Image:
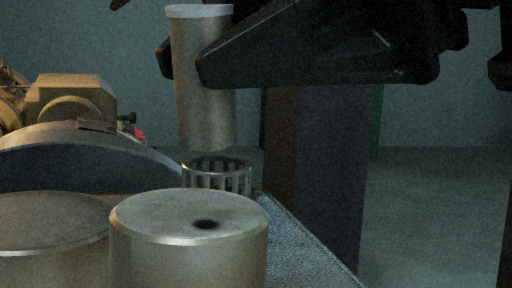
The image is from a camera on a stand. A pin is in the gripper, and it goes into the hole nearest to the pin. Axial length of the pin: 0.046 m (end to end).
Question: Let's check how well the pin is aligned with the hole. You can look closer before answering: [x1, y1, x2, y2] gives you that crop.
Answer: [70, 0, 350, 280]
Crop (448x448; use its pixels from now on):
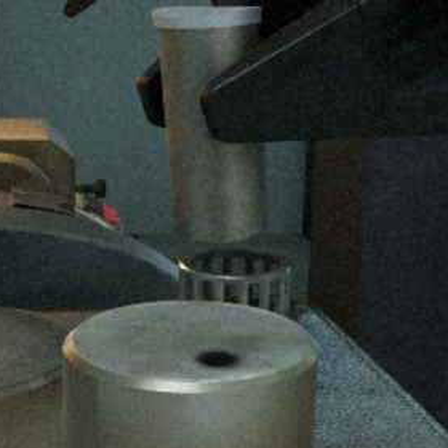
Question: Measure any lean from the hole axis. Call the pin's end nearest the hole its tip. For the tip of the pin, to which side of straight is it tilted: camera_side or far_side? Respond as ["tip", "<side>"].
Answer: ["tip", "far_side"]
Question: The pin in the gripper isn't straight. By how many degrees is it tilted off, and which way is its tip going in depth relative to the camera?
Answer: 5°, tip away from the camera
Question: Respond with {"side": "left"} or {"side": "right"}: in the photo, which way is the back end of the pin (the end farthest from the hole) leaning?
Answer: {"side": "left"}
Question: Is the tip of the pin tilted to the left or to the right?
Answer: The tip is tilted to the right.
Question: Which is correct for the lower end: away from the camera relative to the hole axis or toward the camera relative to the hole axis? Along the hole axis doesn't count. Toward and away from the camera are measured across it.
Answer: toward
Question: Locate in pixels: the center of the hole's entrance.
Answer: (235, 262)
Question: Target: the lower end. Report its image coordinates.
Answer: (221, 229)
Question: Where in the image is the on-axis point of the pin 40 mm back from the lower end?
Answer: (208, 38)
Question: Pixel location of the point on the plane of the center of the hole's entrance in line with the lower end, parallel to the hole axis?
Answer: (220, 269)
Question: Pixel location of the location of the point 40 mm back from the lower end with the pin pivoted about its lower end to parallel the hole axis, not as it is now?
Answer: (227, 37)
